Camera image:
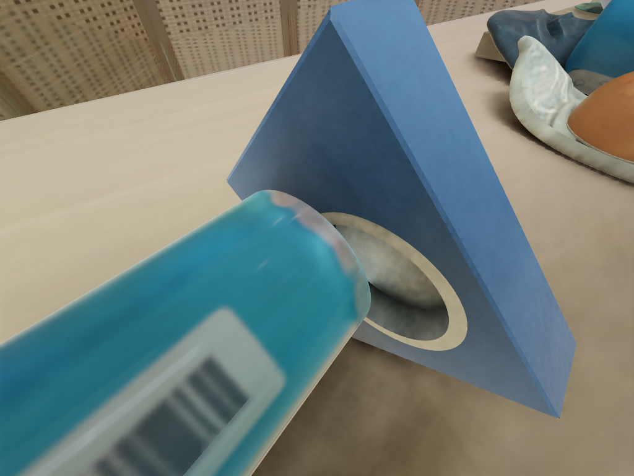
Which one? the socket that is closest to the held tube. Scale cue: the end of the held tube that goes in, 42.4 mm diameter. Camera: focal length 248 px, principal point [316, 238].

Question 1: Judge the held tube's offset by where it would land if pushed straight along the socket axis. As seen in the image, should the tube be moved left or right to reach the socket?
Right
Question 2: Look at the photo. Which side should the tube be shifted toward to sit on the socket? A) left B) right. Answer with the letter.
B
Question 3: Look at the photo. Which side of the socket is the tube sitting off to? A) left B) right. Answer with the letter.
A
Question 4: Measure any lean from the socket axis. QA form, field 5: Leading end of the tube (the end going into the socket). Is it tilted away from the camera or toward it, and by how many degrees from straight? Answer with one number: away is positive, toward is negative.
5°
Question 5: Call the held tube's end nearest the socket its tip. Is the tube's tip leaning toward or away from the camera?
It's leaning away from the camera.
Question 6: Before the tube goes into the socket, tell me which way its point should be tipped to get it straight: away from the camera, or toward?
Toward
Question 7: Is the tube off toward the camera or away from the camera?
toward the camera
